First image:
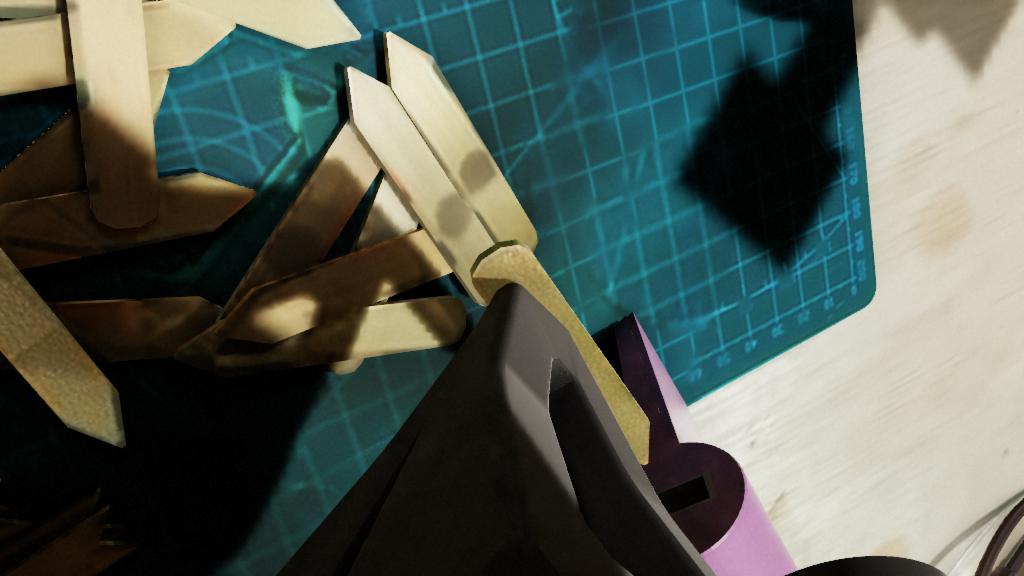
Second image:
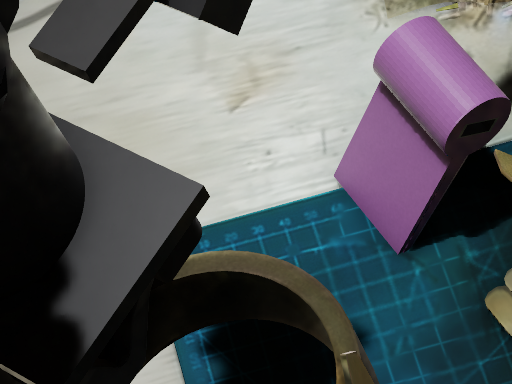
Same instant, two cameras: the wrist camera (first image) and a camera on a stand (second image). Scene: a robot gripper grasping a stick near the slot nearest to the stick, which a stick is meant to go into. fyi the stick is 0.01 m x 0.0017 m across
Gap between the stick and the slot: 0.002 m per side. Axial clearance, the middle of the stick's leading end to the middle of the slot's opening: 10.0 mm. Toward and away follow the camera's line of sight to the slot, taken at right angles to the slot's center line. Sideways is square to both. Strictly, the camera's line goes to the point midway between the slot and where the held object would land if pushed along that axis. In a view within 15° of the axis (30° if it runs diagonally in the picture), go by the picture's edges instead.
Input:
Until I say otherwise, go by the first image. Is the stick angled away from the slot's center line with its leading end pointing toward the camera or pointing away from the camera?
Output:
Away

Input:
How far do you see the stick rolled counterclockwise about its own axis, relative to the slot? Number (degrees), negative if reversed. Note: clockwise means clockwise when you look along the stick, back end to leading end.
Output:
11

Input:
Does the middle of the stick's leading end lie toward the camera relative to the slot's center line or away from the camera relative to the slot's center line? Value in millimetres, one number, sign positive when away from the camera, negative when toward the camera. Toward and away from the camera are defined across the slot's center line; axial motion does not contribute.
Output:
2.1

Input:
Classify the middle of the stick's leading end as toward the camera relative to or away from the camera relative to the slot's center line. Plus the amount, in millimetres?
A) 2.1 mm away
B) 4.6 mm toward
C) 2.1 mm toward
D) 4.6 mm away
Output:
A
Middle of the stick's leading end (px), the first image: (644, 461)
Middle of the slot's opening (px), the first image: (671, 500)
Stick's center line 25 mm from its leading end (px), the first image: (585, 380)
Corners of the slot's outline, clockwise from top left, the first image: (635, 503), (702, 475), (709, 497), (640, 525)
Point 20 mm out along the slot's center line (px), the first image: (627, 430)
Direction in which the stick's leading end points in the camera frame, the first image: [0.49, 0.66, 0.57]
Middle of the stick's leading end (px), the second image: (494, 151)
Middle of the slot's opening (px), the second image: (478, 127)
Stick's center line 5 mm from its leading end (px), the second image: (504, 159)
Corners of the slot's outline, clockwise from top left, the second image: (467, 124), (495, 118), (488, 130), (460, 137)
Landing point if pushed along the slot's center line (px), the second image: (477, 131)
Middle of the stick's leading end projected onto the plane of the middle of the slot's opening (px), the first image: (666, 494)

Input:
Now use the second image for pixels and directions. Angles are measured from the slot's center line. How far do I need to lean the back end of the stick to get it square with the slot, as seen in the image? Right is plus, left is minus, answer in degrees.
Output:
-6°

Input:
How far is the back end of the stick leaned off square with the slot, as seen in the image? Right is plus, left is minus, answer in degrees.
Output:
6°
